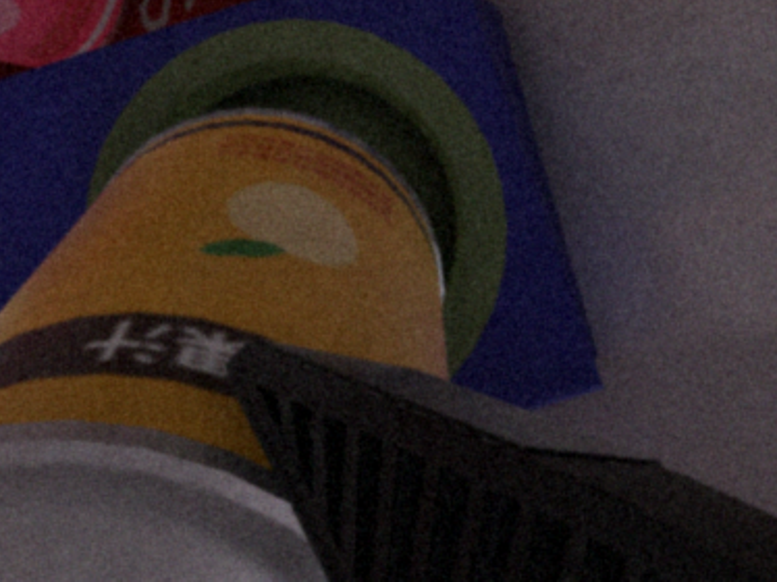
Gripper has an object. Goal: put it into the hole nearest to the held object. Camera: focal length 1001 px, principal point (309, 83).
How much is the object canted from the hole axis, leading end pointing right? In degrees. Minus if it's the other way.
1
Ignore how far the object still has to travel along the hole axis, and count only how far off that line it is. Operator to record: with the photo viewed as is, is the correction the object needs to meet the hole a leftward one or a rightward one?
Rightward
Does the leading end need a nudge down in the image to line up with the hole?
no
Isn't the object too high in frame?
No
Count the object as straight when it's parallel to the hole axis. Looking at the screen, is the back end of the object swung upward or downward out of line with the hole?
downward
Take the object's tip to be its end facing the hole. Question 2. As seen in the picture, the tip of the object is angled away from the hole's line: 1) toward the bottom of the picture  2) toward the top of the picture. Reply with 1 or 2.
2
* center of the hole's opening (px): (292, 226)
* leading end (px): (260, 283)
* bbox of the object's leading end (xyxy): [83, 108, 442, 443]
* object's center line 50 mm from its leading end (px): (203, 460)
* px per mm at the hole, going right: 5.3
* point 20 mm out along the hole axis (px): (281, 226)
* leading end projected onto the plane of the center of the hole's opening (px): (272, 278)
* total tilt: 22°
